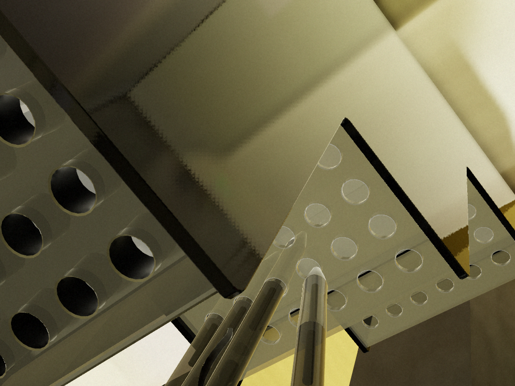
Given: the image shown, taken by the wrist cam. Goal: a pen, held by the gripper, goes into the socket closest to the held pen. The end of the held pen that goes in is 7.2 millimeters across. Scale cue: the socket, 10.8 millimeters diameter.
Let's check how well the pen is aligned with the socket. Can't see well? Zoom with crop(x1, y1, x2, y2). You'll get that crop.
crop(260, 230, 360, 330)
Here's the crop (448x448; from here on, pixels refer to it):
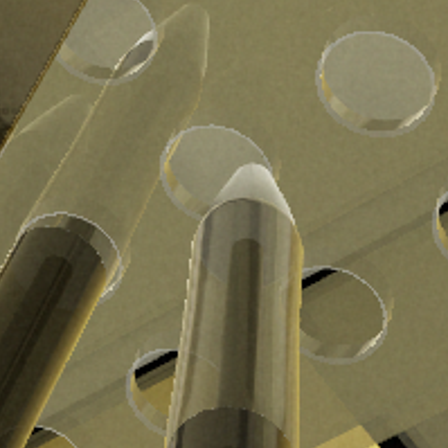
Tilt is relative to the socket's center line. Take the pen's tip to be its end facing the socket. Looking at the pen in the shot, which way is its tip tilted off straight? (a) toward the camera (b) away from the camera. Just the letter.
b
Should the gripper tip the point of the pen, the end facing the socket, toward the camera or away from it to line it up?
Toward the camera
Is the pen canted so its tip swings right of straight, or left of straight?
Left
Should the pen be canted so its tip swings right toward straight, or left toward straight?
Right
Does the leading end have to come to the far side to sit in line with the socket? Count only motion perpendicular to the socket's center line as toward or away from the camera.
yes
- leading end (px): [253, 176]
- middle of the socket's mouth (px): [216, 175]
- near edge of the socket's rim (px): [234, 133]
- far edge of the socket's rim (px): [198, 216]
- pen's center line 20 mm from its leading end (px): [246, 267]
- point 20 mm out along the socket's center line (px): [169, 279]
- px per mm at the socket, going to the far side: 8.3
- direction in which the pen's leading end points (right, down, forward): [0.13, -0.31, 0.94]
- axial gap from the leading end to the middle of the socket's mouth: 2 mm
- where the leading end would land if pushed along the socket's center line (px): [258, 164]
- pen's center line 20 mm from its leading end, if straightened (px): [208, 281]
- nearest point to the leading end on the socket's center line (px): [211, 186]
